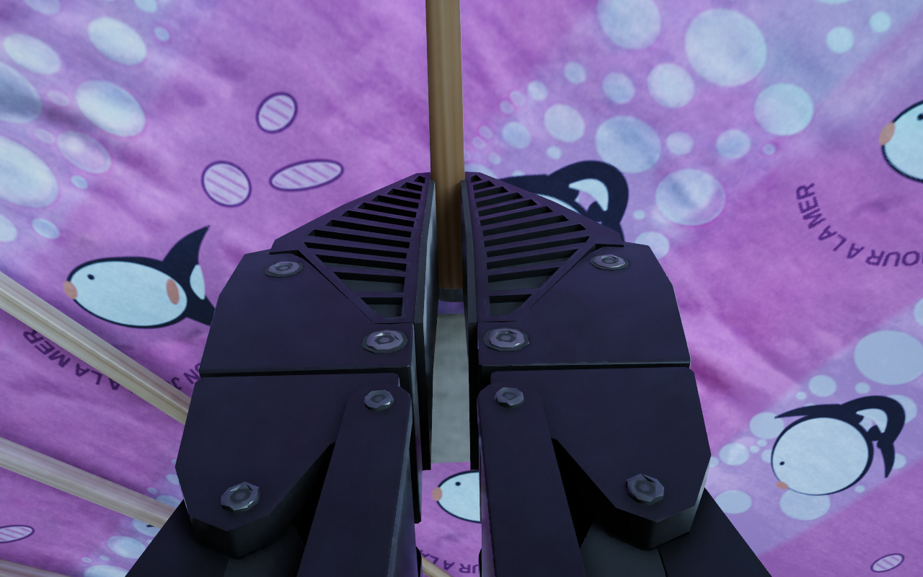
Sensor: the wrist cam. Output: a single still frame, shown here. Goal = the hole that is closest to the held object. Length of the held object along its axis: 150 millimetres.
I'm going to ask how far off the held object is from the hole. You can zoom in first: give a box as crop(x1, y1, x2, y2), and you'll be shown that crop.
crop(400, 190, 550, 340)
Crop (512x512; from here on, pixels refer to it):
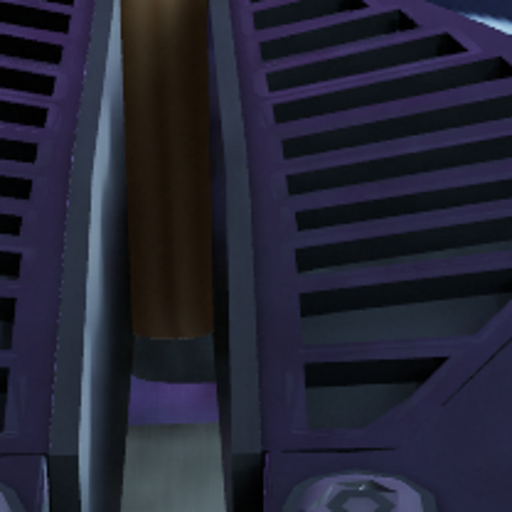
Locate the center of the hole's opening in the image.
(199, 355)
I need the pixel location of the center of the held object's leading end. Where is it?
(173, 329)
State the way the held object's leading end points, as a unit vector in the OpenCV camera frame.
[0.02, 0.90, 0.44]
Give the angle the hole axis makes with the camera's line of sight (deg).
62
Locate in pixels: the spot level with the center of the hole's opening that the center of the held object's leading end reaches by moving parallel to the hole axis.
(174, 368)
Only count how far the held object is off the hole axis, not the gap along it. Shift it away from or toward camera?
Away
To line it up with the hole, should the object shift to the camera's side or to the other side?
the other side
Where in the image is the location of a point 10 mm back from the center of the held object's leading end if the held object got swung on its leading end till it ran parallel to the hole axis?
(168, 194)
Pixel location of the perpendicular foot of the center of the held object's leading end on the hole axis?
(198, 317)
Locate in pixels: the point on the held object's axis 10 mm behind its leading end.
(169, 193)
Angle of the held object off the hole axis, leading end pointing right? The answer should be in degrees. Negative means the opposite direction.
0
